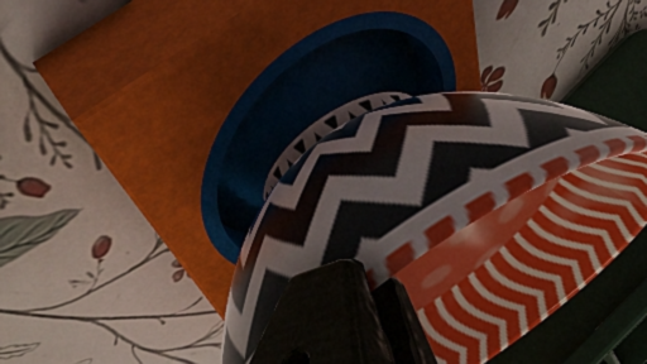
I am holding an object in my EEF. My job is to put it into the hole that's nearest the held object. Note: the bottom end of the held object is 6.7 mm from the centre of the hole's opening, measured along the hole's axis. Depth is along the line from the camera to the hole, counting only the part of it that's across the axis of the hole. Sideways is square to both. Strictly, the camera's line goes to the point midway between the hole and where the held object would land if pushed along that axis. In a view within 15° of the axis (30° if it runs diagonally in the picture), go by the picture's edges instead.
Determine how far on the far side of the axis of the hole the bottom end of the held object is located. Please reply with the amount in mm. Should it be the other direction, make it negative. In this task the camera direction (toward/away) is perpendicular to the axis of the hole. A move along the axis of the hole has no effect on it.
-5.1
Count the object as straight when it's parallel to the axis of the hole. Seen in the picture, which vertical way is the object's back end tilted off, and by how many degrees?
Down, 10°
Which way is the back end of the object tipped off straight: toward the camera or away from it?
The back end is tipped away from the camera.
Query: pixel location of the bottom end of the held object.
(345, 159)
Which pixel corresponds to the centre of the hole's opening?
(339, 154)
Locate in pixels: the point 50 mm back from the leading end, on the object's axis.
(455, 316)
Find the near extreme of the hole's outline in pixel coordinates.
(267, 86)
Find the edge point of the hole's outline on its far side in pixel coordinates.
(392, 204)
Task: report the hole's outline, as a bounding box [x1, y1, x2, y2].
[217, 28, 443, 261]
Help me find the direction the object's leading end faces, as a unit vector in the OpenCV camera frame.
[-0.49, -0.74, 0.46]
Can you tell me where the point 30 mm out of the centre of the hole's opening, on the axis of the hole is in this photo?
(407, 219)
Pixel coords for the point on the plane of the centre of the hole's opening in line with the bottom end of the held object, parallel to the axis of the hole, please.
(330, 146)
